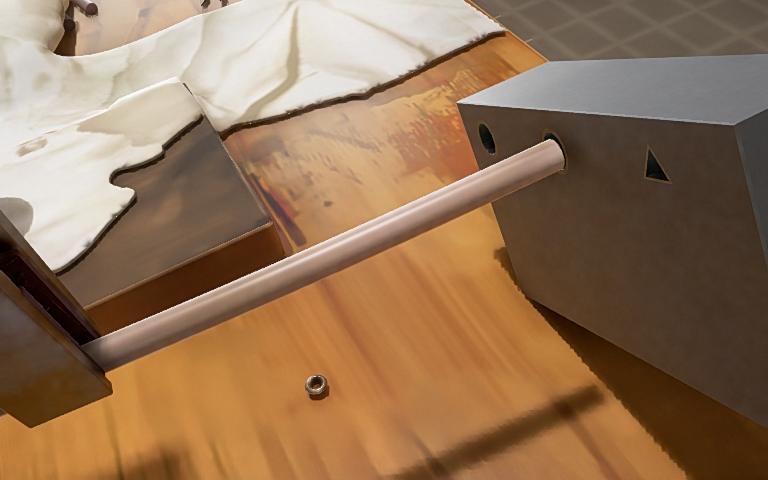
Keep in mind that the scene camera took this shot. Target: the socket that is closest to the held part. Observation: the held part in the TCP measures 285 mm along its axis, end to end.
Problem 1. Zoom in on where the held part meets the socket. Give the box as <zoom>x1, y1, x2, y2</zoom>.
<zoom>450, 90, 650, 290</zoom>
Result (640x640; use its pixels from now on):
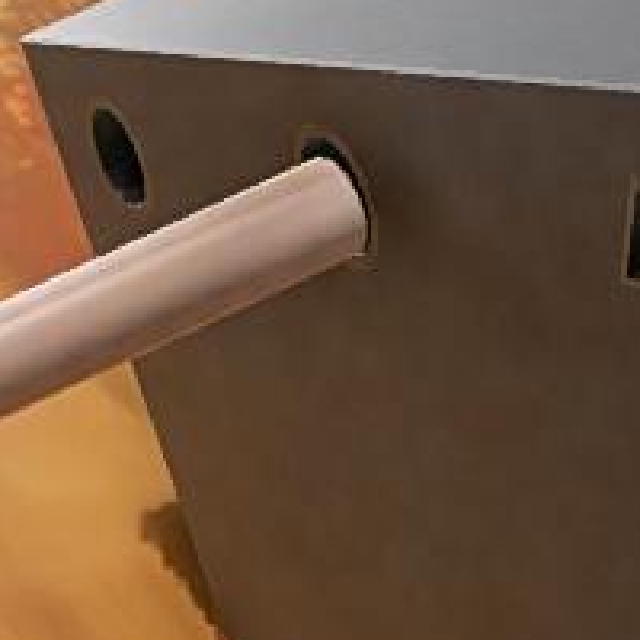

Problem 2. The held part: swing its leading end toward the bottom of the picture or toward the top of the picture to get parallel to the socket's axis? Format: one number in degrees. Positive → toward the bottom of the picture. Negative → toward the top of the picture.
-1

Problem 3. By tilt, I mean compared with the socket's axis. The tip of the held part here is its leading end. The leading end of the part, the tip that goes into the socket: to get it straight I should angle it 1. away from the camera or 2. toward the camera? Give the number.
1

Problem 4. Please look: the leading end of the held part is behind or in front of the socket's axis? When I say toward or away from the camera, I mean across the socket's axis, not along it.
In front
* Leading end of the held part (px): (343, 203)
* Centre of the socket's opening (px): (335, 196)
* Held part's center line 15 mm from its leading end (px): (190, 270)
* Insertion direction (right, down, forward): [0.89, -0.42, 0.20]
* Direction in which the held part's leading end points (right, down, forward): [0.91, -0.40, 0.15]

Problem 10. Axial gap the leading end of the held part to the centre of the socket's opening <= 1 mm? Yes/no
No
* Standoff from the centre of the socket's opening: 3.9 mm
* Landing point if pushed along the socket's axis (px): (381, 186)
